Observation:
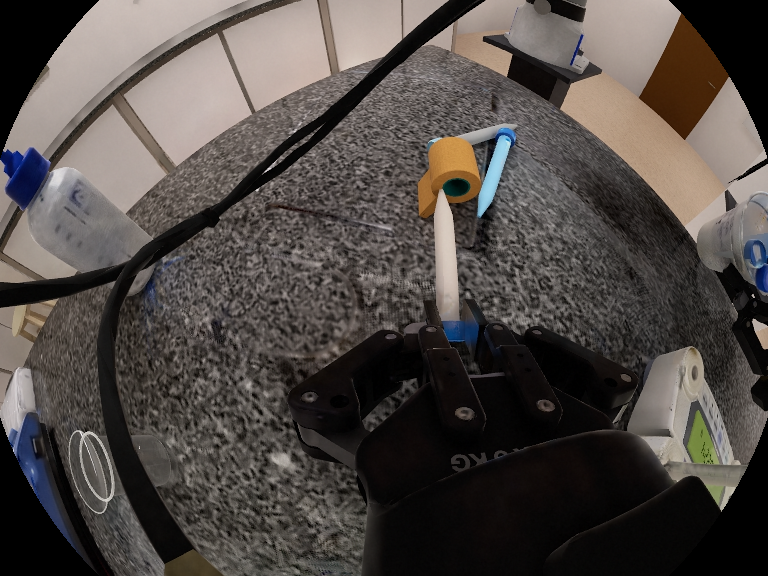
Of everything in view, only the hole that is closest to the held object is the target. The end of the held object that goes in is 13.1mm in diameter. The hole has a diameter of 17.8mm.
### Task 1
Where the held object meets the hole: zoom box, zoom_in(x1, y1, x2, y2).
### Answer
zoom_in(380, 150, 480, 250)
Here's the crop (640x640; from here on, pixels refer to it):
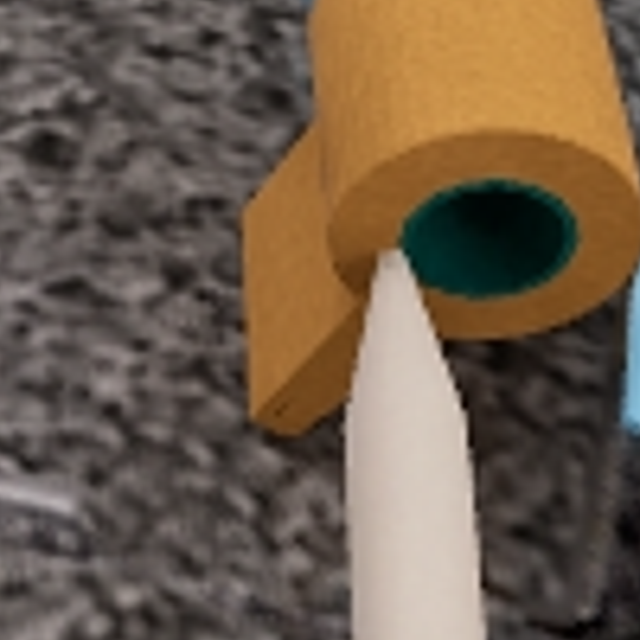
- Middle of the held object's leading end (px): [391, 257]
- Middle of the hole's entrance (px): [489, 241]
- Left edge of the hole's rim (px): [410, 249]
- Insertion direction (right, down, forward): [0.04, -0.93, 0.36]
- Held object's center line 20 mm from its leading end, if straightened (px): [405, 397]
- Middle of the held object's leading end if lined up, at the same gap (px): [490, 253]
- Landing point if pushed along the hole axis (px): [390, 246]
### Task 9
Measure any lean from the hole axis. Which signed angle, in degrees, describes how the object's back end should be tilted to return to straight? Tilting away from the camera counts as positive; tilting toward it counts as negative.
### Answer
-6.5°
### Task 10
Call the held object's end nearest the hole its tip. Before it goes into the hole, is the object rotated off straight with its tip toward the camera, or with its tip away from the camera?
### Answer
It's rotated with its tip toward the camera.
